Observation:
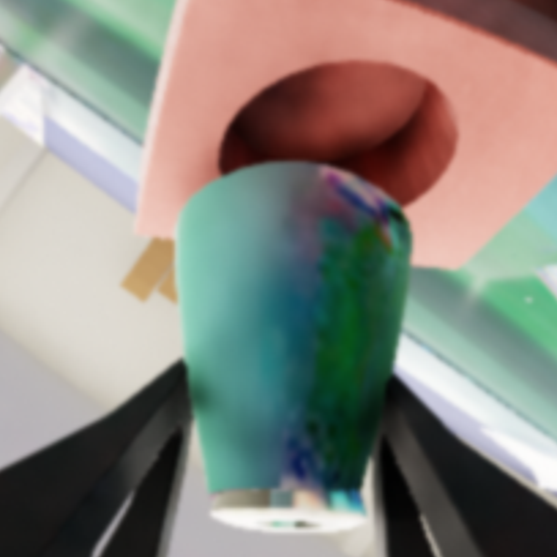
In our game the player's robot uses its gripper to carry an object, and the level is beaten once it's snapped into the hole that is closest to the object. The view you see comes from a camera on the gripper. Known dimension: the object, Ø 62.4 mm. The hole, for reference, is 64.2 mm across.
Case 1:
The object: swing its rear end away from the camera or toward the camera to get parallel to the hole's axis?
Away

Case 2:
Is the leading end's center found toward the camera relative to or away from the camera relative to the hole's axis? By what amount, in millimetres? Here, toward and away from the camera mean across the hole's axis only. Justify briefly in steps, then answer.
Leading end at [293, 239], hole at [341, 159]
Gap along the axis ≈ 13.8 mm
Pushed straight in, it lands at [287, 199]
Its miss has a component of 29.6 px away from the camera
Scale that way ≈ 2.36 px/mm
Offset = 29.6 / 2.36 = 12.5 mm
So: Away, 12.5 mm

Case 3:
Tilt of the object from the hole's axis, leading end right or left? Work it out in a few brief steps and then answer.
Leading end at [293, 239]
50 mm back along its center line: [285, 420]
If it were straight, that would be at [317, 424]
The difference has a component of 28.7 px left
At about 4.57 px/mm, that's 28.7 / 4.57 = 6.3 mm
Its rear end leans asin(6.3 / 50) = 7° that way, so its leading end points right
So: Right

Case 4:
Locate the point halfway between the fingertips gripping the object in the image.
[285, 385]

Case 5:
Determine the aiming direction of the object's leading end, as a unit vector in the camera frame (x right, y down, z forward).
[0.06, -0.77, 0.64]

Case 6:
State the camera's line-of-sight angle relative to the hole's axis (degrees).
48 degrees
